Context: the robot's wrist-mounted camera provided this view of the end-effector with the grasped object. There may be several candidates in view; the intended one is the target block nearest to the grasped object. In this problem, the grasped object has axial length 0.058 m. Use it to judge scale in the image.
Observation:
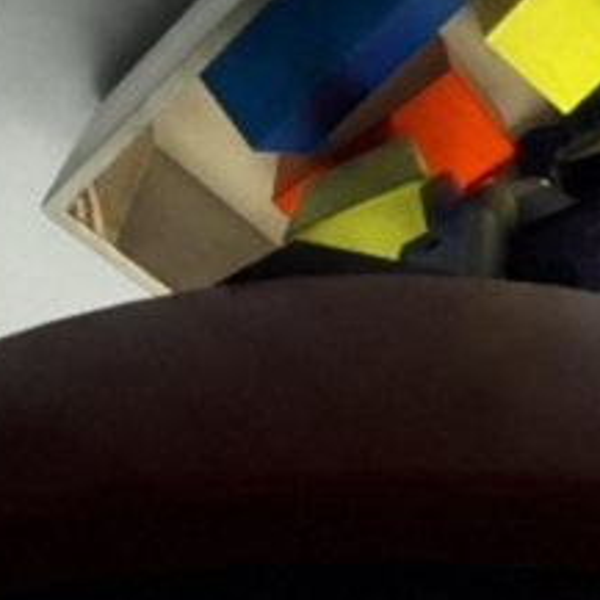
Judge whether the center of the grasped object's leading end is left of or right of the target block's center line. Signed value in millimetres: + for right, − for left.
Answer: -3.4
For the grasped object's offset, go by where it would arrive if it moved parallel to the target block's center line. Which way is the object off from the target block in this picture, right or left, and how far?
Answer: Left, 3.4 mm
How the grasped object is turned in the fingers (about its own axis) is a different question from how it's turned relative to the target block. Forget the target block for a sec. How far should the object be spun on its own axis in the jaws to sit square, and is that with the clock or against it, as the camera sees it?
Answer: 5 degrees against the clock
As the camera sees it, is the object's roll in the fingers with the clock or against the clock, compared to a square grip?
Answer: with the clock
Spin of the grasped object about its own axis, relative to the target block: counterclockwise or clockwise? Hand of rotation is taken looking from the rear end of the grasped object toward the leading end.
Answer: clockwise
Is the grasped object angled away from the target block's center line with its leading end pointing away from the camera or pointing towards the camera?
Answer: away
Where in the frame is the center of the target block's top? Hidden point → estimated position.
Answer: (391,177)
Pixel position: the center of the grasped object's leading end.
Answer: (381,210)
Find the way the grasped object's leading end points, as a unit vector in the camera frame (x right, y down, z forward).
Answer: [0.01, -0.24, 0.97]
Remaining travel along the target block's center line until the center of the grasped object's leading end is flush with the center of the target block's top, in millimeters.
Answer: 18.0 mm
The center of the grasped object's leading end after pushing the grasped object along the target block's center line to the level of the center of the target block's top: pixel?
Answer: (378,177)
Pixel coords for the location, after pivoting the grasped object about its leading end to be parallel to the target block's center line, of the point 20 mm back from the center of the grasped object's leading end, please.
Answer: (384,253)
